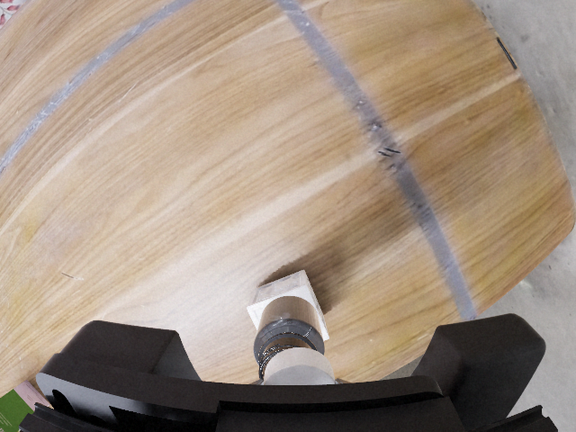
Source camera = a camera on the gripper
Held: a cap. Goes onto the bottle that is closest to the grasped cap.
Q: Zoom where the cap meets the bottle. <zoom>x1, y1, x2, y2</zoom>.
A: <zoom>220, 272, 380, 432</zoom>
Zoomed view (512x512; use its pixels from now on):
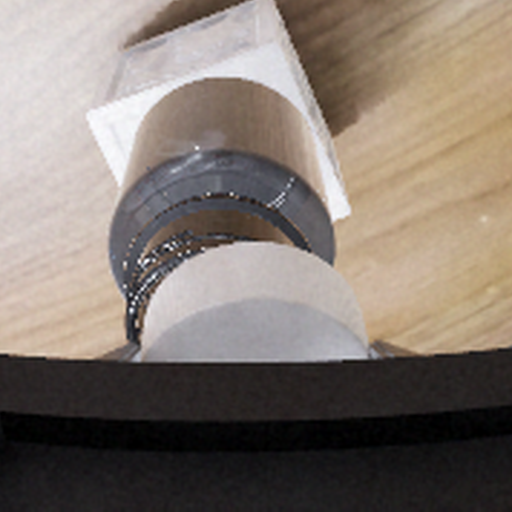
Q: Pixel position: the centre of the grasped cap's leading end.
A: (253, 334)
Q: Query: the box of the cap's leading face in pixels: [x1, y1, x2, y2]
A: [143, 241, 362, 416]
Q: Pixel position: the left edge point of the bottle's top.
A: (123, 328)
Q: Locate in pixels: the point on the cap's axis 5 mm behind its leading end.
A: (254, 350)
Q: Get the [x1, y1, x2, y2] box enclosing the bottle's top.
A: [124, 251, 314, 402]
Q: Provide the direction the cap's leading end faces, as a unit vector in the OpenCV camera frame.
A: [0.01, -0.04, 1.00]
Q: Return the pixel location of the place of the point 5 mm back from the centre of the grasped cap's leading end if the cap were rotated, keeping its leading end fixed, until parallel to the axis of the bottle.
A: (254, 350)
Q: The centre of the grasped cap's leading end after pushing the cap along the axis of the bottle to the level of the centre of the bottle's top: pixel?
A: (253, 321)
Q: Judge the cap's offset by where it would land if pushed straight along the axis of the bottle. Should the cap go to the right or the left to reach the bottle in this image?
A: The left
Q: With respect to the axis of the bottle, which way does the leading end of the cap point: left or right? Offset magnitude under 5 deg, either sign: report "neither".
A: neither
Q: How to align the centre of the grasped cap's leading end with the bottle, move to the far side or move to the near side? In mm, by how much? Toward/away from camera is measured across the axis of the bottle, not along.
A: 2.1 mm to the far side
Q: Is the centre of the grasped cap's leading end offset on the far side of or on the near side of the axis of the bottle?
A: near side
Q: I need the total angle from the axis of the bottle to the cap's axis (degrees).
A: 1
